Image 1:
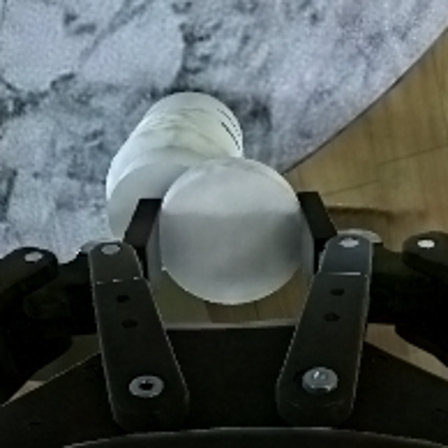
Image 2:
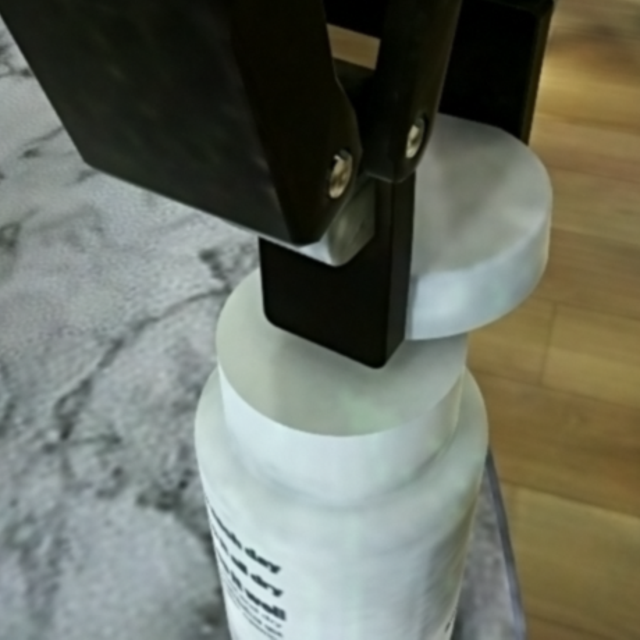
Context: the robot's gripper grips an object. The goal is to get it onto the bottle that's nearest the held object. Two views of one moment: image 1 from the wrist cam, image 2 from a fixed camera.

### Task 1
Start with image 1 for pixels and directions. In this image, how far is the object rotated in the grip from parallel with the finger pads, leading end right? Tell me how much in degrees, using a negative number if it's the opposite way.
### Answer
+0.8

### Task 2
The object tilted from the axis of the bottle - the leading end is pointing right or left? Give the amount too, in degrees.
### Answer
Right, 0.6°

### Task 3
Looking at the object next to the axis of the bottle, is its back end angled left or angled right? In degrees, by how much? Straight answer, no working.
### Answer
Left, 0.6°

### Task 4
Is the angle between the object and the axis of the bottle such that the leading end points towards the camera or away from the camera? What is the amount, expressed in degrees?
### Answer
Away, 4.8°

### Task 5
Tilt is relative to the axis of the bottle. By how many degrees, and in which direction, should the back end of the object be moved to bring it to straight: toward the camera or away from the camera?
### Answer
4.8°, away from the camera
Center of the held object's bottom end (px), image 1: (231, 225)
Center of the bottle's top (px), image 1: (167, 219)
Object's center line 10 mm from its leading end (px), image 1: (230, 236)
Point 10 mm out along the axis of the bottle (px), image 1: (163, 232)
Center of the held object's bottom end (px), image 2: (410, 243)
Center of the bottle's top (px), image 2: (342, 330)
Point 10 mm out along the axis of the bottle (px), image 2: (342, 286)
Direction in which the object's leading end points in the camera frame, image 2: [0.06, 0.76, 0.64]
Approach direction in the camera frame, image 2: [-0.01, 0.73, 0.68]
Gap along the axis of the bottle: 2.6 mm
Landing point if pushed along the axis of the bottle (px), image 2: (409, 254)
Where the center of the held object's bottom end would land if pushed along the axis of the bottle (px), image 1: (231, 222)

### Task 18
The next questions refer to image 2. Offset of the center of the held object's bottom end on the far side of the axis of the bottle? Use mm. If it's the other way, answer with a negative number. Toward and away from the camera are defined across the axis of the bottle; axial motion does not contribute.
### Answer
+18.4

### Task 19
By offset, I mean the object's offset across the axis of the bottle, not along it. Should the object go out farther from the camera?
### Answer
No
